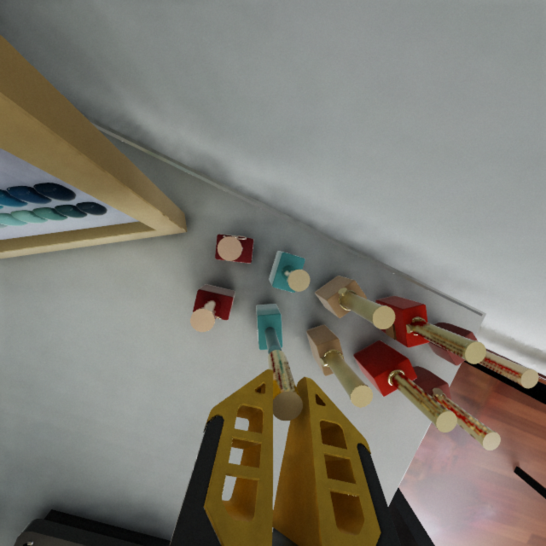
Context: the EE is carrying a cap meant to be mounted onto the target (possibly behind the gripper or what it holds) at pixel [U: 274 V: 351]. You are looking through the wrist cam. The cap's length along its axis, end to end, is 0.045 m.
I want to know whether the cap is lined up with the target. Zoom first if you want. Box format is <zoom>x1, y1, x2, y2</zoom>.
<zoom>220, 300, 320, 400</zoom>
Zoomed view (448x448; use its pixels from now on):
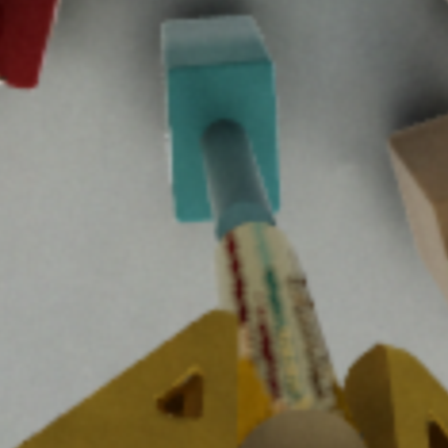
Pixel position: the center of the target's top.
(246, 230)
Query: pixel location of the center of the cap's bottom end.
(254, 262)
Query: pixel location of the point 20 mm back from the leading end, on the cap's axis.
(271, 340)
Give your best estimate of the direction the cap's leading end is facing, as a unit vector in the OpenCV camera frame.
[-0.09, -0.12, 0.99]
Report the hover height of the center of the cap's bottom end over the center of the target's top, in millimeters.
7.0
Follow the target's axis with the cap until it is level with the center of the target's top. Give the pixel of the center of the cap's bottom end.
(249, 241)
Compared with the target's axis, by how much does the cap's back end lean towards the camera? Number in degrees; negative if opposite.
-1
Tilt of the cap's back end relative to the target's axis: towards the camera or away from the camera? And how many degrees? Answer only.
1° away
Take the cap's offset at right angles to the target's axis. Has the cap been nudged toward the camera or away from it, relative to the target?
Away from it
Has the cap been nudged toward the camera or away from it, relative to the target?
Away from it
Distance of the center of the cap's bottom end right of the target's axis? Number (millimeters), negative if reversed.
0.1
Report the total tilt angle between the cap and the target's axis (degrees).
1
